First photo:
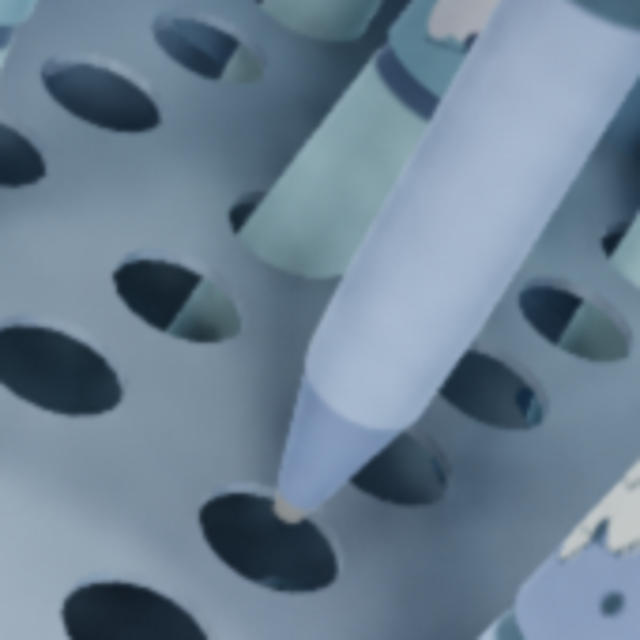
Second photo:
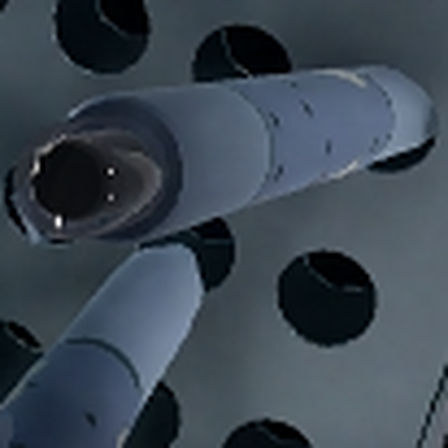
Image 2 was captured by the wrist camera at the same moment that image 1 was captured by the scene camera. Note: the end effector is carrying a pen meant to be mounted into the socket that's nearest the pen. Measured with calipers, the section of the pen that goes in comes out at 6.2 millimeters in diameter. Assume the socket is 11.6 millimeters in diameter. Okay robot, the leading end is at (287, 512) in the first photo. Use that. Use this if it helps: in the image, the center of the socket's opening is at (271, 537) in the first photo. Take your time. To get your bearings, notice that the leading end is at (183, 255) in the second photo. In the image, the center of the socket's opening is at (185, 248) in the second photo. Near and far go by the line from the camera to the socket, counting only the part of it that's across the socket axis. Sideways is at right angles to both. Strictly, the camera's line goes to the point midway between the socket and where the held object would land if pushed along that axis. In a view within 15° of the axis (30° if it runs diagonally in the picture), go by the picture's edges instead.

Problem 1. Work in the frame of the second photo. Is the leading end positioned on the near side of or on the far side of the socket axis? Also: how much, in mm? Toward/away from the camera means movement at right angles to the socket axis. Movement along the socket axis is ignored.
0 mm
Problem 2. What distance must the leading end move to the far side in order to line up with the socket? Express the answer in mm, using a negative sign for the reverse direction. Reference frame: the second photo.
0
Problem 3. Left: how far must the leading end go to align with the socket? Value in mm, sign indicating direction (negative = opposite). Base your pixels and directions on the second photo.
0
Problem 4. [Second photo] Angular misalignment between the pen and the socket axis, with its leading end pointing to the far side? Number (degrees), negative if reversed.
3
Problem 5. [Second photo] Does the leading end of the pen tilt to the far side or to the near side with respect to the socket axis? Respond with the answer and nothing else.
far side
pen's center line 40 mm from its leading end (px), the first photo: (531, 101)
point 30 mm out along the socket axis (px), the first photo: (422, 230)
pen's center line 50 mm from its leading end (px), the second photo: (88, 389)
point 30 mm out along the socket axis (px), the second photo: (130, 337)
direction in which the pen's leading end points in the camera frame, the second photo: [0.27, -0.17, 0.95]
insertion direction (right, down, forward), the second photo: [0.28, -0.23, 0.93]
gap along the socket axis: 3 mm
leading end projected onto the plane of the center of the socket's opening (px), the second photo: (188, 246)
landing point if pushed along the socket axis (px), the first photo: (272, 541)
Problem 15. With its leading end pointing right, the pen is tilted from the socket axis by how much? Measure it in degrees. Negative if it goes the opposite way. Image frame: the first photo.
-4
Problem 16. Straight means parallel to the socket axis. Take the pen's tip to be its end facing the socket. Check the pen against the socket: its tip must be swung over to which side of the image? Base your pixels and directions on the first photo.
Right
